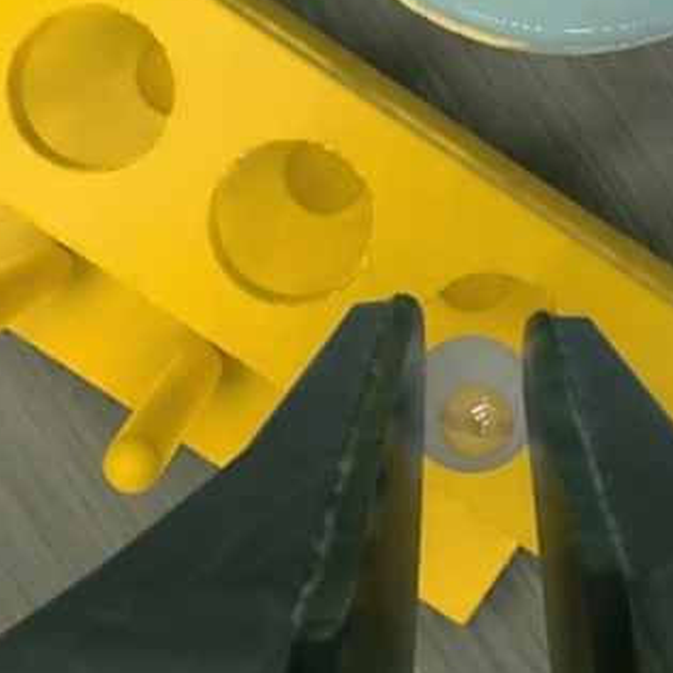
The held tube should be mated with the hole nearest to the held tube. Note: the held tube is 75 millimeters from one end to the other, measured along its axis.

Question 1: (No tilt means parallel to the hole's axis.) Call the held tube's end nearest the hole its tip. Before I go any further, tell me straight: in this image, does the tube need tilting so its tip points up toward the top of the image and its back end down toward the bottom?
Yes

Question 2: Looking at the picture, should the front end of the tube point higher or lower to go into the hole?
higher

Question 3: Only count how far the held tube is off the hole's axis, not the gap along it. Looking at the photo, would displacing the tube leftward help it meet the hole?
No

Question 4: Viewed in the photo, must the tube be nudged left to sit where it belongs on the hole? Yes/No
No

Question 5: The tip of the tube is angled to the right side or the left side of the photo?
It is angled to the right side.

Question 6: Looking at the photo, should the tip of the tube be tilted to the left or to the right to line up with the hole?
To the left.

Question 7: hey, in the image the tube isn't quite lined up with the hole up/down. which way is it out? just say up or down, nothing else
down

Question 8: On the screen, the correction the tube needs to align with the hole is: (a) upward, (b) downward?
(a) upward
